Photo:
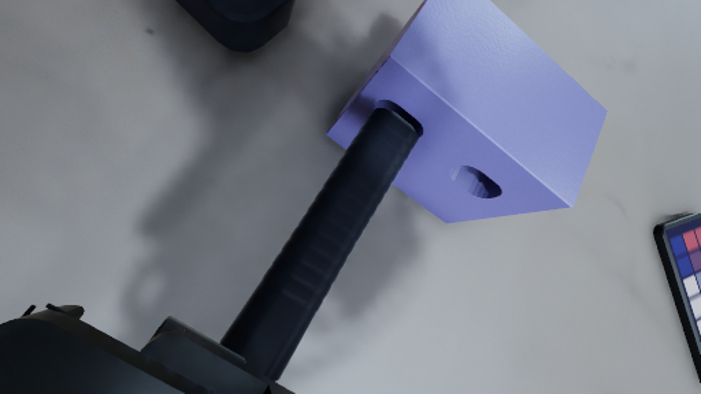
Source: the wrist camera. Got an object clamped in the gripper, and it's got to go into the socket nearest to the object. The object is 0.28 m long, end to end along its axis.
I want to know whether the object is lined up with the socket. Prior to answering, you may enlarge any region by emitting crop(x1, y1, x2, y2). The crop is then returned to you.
crop(270, 90, 500, 320)
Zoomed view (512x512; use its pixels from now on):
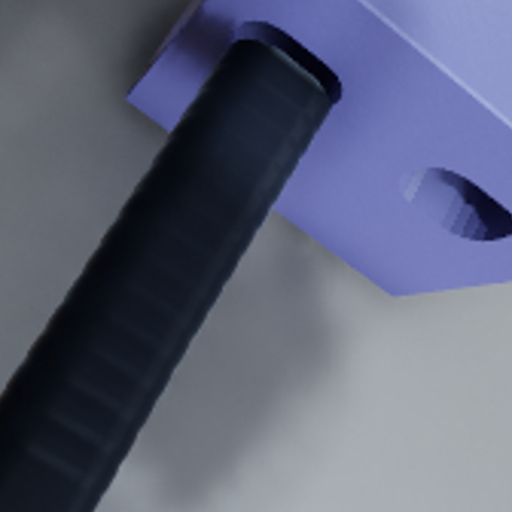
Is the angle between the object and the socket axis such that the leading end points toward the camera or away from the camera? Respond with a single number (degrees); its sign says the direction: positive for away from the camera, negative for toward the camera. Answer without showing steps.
1
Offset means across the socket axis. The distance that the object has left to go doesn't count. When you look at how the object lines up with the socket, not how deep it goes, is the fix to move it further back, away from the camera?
No
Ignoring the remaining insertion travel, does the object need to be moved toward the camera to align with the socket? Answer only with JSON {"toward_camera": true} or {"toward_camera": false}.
{"toward_camera": true}
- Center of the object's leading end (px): (278, 78)
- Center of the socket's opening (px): (282, 69)
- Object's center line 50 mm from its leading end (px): (175, 245)
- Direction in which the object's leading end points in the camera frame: [0.50, -0.80, 0.33]
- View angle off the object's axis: 57°
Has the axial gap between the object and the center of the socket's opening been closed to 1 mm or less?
Yes
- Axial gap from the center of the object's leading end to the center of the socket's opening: 1 mm
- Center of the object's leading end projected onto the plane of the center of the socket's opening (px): (279, 76)
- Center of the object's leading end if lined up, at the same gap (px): (281, 70)
